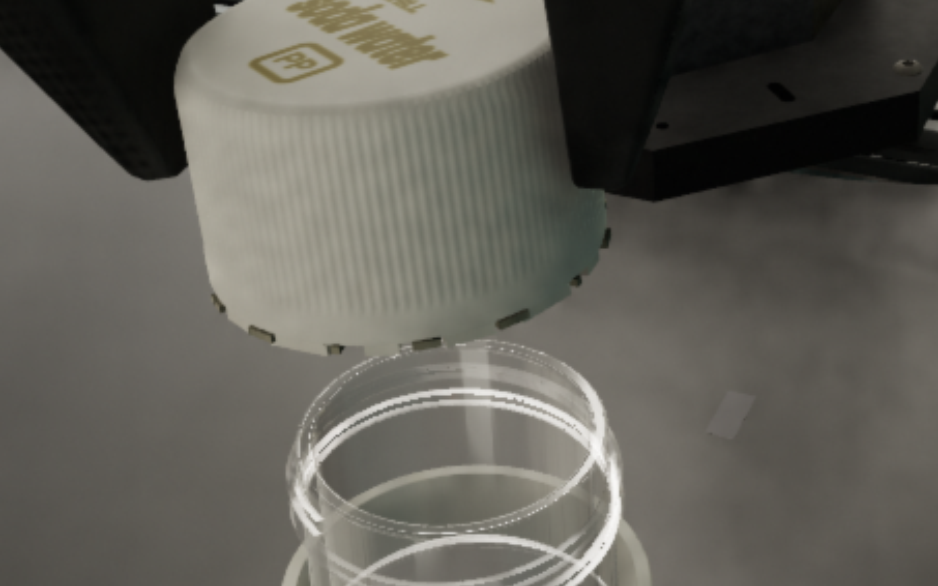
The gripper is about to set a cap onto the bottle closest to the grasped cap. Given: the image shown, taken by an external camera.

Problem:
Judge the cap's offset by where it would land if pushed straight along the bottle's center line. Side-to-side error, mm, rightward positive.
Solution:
-2 mm
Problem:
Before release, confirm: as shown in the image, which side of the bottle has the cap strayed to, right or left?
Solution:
Left
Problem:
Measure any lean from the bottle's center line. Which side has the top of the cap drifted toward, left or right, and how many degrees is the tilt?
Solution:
Left, 3°
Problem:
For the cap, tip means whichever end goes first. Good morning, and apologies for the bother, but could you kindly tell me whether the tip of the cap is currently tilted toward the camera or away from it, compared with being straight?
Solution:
Toward
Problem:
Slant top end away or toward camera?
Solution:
toward
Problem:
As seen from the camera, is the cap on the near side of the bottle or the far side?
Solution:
far
